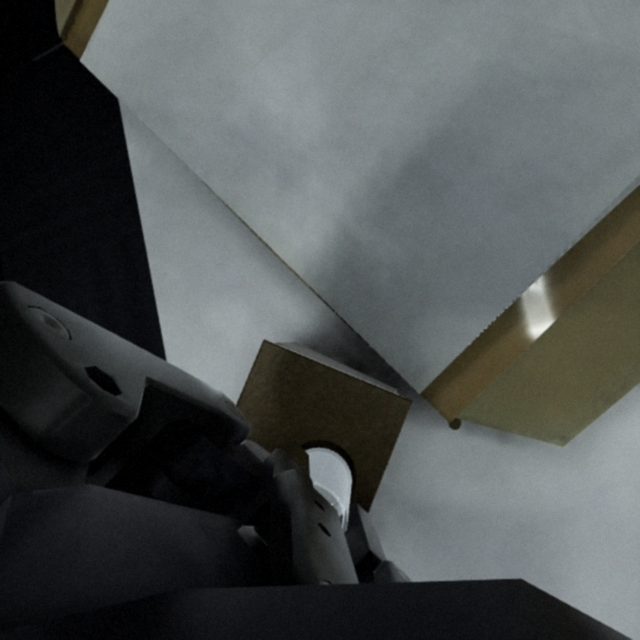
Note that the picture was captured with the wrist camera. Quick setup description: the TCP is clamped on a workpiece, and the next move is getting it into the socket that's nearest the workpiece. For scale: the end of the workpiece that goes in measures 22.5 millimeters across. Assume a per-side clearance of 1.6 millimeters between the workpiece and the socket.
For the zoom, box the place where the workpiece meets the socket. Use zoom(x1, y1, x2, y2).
zoom(250, 400, 410, 560)
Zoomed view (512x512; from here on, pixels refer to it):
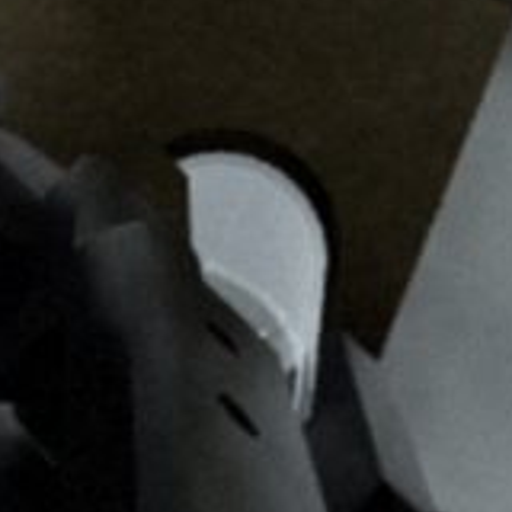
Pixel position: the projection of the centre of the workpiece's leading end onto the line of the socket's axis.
(223, 253)
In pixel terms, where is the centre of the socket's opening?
(223, 247)
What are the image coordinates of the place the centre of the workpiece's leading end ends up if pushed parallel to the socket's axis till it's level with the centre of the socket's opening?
(224, 244)
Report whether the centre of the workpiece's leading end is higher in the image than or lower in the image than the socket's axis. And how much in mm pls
higher, 0.3 mm
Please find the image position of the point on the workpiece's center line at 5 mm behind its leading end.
(218, 268)
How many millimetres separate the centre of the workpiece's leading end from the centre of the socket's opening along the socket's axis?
Hard to tell from nearly end-on: roughly 0 to 8 mm. A side view would settle it.
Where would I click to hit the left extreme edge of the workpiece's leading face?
(123, 245)
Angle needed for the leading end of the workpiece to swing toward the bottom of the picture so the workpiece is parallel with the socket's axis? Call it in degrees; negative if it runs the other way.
7.4
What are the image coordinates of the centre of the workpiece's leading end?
(224, 250)
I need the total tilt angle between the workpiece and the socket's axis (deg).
10.4°
